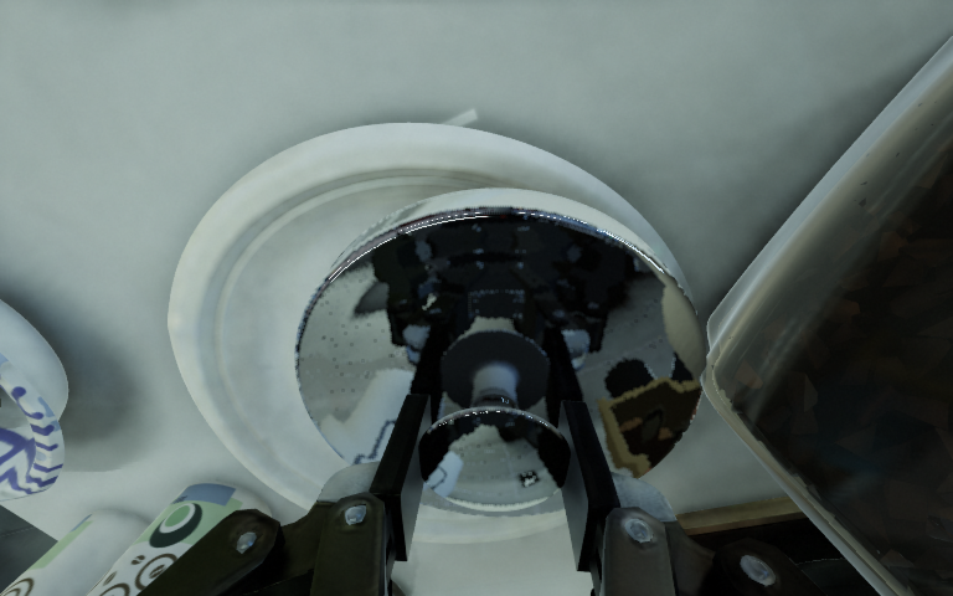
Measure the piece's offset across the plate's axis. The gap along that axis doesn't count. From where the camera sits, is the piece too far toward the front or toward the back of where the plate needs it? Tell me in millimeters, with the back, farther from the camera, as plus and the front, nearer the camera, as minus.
-37 mm
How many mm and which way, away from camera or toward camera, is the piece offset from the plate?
37 mm toward the camera.
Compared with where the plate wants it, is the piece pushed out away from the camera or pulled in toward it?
Pulled in
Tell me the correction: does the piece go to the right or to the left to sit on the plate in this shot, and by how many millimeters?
To the left, 22 millimeters
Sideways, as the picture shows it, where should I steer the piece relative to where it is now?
Further left
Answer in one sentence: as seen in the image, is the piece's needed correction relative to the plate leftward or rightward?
Its needed correction is leftward.
